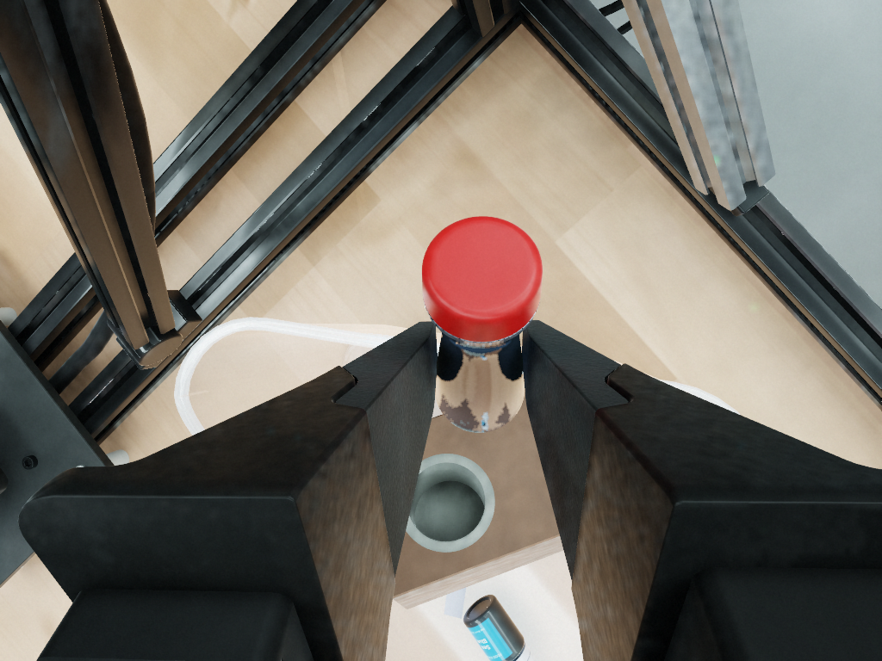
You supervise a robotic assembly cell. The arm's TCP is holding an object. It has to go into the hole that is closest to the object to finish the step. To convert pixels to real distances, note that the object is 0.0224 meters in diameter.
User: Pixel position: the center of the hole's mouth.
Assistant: [446, 500]
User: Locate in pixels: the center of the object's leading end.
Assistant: [479, 389]
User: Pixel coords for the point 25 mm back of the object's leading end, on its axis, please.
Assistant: [479, 354]
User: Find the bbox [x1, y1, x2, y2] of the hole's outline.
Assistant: [407, 462, 485, 541]
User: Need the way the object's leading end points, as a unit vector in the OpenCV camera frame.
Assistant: [0.06, 0.39, 0.92]
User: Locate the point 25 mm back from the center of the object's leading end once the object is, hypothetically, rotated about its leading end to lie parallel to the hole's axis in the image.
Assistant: [477, 338]
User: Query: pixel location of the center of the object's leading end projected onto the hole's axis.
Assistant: [427, 427]
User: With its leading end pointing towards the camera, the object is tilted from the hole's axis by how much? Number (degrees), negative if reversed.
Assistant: -9
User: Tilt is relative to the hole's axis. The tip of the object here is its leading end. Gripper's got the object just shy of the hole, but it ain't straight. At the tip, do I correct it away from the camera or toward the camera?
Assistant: Toward
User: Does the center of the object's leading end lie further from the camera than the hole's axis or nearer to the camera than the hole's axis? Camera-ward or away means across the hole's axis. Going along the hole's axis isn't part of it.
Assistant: further
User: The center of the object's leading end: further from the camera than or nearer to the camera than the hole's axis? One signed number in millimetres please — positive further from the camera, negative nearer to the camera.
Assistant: 8.2
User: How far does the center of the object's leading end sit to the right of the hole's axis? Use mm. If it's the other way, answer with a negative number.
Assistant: 14.1
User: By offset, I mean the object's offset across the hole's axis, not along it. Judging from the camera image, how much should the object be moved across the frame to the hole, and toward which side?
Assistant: 14.1 mm toward the left
